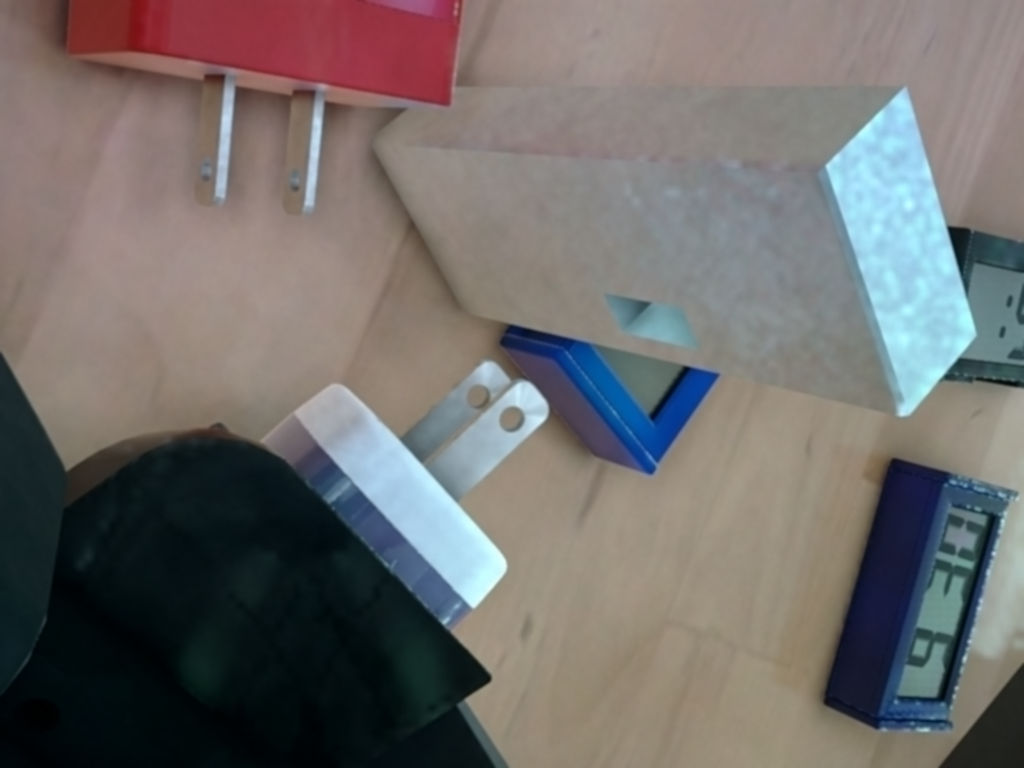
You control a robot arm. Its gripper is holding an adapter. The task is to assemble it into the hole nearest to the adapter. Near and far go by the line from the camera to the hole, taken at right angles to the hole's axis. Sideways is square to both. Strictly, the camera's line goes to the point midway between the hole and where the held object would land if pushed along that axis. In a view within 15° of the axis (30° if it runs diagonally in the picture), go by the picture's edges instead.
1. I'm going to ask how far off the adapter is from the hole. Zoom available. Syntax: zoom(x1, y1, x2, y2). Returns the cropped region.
zoom(230, 140, 760, 670)
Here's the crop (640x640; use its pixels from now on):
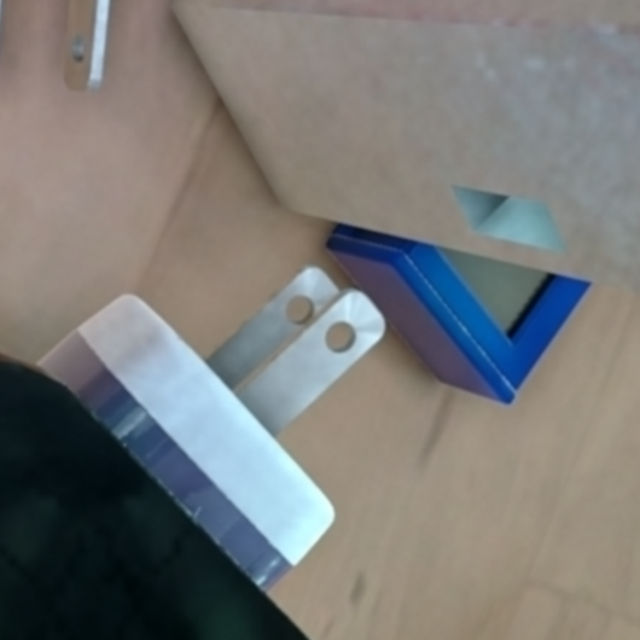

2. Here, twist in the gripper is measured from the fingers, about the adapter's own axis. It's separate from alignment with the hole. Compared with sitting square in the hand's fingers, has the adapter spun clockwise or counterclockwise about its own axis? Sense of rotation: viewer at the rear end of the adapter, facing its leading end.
Counterclockwise

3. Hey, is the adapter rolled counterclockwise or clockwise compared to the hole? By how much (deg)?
11° counterclockwise

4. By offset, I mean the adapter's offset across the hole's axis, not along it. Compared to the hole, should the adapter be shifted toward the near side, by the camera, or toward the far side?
Toward the near side, 0.9 mm.

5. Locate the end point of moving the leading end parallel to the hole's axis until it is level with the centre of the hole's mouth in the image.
(466, 181)

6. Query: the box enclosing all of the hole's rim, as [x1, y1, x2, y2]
[450, 184, 568, 253]

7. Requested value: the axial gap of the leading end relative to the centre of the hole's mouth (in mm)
19.2

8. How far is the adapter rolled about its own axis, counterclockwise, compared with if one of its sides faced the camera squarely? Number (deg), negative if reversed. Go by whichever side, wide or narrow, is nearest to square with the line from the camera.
-23

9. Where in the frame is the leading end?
(349, 291)

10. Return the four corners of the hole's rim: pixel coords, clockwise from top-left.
(450, 184), (545, 202), (568, 253), (473, 232)

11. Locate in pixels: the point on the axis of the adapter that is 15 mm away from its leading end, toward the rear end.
(244, 388)

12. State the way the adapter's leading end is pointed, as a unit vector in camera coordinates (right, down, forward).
[0.73, -0.67, 0.12]

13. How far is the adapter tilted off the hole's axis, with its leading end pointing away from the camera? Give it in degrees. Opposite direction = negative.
-16

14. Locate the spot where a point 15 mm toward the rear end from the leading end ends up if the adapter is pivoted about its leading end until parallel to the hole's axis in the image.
(250, 385)

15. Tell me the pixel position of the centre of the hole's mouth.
(507, 218)
